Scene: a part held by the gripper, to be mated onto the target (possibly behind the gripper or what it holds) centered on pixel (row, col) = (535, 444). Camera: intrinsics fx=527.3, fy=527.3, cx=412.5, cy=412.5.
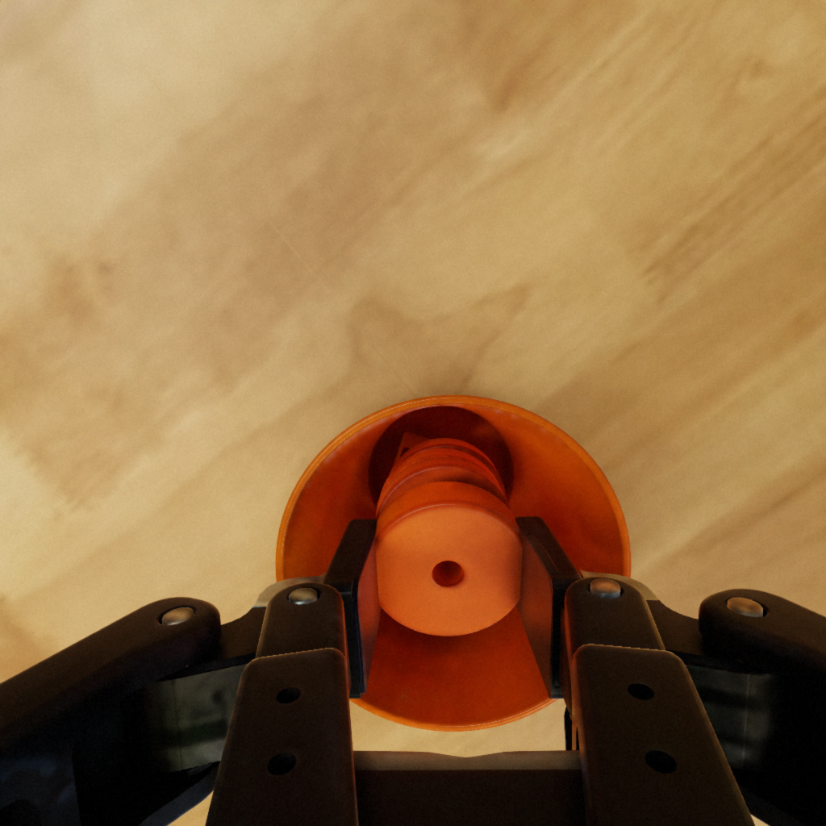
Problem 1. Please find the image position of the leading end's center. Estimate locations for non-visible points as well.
(445, 547)
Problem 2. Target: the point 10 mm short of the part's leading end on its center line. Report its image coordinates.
(447, 573)
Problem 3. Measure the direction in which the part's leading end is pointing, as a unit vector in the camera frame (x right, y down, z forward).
[0.02, -0.37, 0.93]
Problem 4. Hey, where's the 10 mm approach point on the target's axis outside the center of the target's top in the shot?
(445, 551)
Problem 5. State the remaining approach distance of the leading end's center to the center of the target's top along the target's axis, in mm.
7.4 mm
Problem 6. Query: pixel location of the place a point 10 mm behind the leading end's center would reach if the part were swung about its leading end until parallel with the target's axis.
(447, 564)
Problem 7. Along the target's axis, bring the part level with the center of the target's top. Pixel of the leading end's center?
(444, 535)
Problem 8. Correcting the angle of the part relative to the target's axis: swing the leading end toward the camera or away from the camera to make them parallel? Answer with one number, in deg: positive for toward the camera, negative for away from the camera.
-13
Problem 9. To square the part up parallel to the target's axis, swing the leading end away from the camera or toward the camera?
away
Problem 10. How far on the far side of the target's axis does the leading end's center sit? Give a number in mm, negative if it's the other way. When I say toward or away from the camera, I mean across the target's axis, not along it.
0.1
